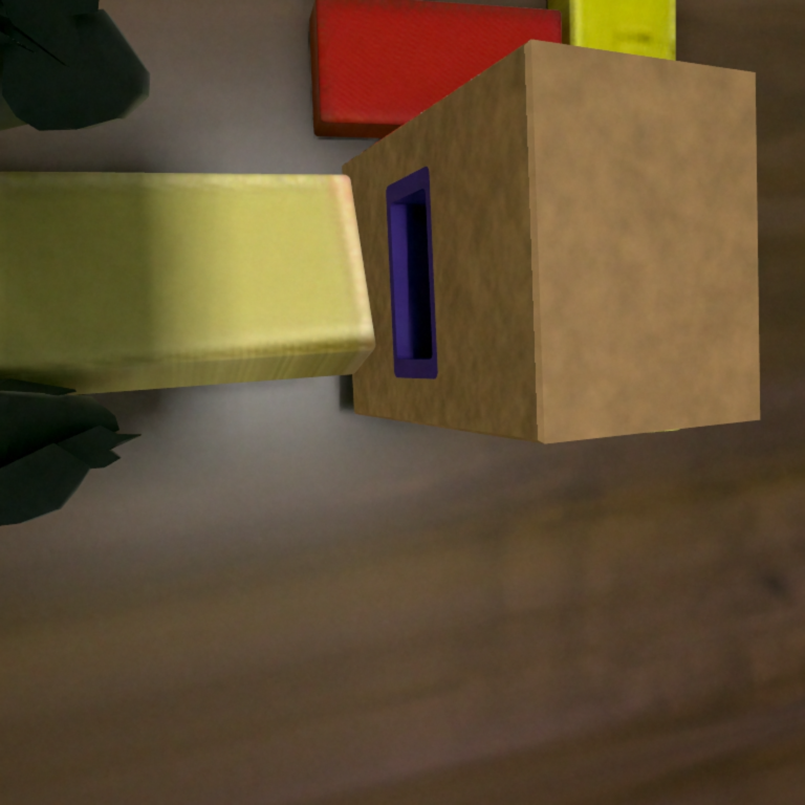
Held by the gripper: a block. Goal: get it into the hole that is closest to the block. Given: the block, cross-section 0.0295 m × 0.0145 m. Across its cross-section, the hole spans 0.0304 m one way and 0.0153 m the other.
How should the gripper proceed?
Swing the block's back end 6° towards the camera, pivoting on its leading end. Twist it 17° clockwise, as seen from its back end. Shift the block 12.3 mm away from the camera. Then push it straight in.
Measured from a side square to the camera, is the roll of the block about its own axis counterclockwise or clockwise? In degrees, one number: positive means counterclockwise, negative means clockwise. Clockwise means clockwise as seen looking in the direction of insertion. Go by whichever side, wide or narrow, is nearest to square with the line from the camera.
23
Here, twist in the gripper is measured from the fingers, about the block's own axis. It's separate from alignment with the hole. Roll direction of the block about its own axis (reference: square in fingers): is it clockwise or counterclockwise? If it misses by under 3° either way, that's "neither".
counterclockwise
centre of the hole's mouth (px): (410, 278)
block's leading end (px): (353, 276)
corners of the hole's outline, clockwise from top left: (390, 203), (425, 187), (432, 359), (397, 359)
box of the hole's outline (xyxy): [390, 187, 432, 359]
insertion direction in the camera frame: [0.91, -0.07, 0.42]
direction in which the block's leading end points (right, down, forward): [0.95, -0.08, 0.31]
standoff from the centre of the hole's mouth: 16.2 mm
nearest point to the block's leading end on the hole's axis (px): (328, 278)
